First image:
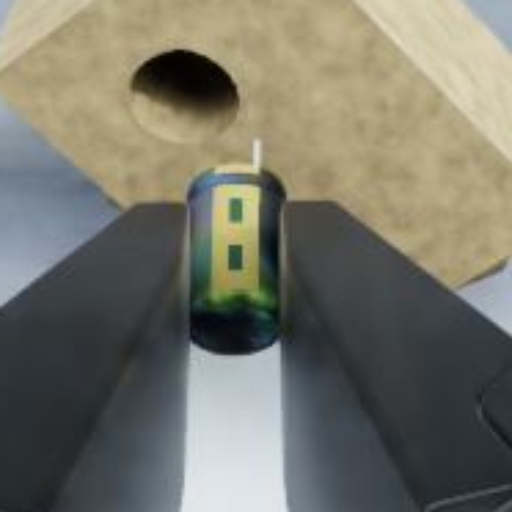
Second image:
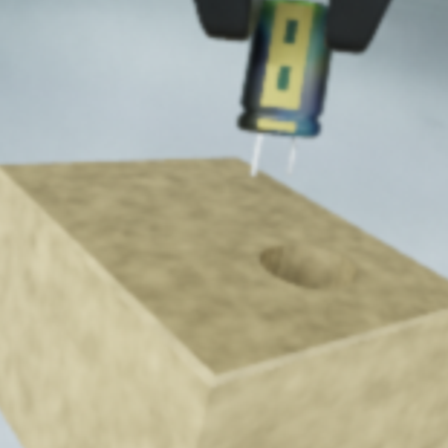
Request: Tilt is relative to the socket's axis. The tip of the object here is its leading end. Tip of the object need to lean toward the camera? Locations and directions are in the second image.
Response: No
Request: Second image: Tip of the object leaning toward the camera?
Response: Yes
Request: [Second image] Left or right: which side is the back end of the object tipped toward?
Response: Left
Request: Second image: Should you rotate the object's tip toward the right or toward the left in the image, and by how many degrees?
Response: Toward the left, 5°
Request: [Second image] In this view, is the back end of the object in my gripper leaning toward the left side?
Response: Yes
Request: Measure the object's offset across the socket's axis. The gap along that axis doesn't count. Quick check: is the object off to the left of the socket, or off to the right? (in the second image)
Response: It's off to the left.
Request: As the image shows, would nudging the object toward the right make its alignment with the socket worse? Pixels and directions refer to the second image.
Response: No
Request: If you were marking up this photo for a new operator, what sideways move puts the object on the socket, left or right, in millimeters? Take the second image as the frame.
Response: Right, 5.7 mm
